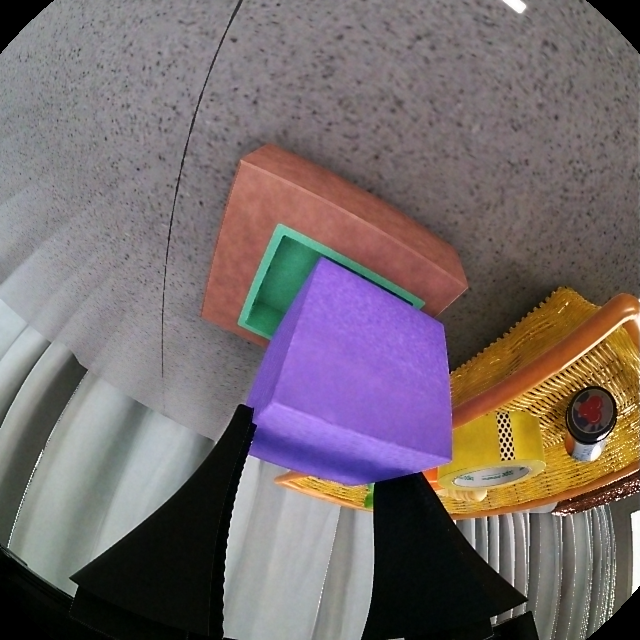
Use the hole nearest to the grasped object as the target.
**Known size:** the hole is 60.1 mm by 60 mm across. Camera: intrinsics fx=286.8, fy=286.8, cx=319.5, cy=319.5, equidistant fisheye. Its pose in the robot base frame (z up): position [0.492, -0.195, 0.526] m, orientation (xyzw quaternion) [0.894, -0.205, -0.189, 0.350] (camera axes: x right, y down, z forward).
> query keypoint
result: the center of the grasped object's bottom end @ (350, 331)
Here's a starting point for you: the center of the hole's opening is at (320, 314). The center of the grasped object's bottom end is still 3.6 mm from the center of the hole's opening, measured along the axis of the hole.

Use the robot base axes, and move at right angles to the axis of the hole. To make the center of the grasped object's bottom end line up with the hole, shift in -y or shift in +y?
+y

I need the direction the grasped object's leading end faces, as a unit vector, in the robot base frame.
[0.00, 0.01, -1.00]

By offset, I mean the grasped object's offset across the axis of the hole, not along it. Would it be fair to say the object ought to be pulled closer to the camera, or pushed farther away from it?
pulled

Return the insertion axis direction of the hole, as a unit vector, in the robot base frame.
[0.00, 0.00, -1.00]

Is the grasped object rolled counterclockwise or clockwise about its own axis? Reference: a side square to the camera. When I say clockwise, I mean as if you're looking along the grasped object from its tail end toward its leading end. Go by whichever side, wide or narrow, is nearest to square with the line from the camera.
clockwise
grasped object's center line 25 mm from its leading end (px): (342, 378)
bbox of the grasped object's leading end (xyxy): [271, 254, 444, 381]
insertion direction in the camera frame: [0.20, -0.70, 0.68]
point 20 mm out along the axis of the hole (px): (310, 348)
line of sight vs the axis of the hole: 46°
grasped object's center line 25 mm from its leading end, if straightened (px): (342, 377)
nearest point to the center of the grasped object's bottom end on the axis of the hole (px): (318, 320)
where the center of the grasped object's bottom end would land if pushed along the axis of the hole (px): (351, 326)
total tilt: 1°
